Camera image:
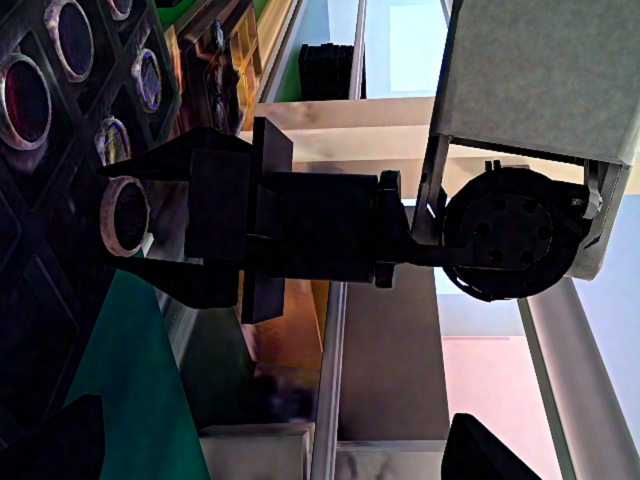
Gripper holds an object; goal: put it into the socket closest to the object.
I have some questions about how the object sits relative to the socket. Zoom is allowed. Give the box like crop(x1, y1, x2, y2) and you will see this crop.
crop(0, 20, 360, 380)
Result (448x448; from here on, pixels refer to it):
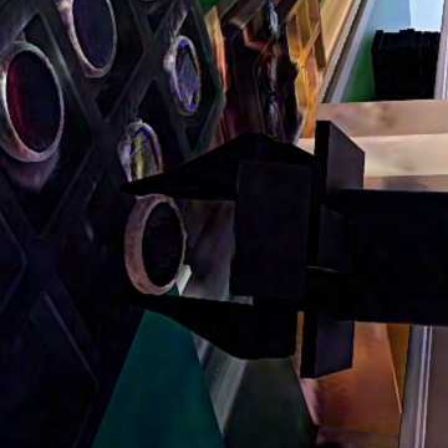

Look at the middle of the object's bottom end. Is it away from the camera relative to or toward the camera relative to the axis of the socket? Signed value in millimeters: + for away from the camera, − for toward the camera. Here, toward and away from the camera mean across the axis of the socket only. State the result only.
5.4

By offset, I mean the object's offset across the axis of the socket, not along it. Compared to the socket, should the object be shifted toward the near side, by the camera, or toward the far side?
Toward the near side, 5.4 mm.

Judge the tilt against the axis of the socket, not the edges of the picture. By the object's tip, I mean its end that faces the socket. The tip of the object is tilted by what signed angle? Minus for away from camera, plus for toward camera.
-5.0°

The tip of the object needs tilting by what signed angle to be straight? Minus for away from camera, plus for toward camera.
+5.0°

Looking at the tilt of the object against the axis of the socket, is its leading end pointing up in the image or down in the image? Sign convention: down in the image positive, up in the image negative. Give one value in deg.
-3.9

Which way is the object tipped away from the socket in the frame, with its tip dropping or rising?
rising

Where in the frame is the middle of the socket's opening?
[108, 265]

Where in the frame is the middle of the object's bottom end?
[147, 243]

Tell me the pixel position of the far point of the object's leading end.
[170, 244]

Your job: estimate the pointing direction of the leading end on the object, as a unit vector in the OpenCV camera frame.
[-0.98, -0.05, 0.19]

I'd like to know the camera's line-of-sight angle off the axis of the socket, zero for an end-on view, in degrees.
63.8

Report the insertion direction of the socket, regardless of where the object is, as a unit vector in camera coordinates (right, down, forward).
[-0.99, 0.02, 0.11]

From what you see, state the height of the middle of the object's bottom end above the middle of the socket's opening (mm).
15.9

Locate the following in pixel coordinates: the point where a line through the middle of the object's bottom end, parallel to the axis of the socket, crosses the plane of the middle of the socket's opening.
[113, 244]

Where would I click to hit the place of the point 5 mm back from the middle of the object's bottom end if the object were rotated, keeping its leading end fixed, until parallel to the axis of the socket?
[157, 243]

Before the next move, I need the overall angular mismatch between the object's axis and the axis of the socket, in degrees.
6.3
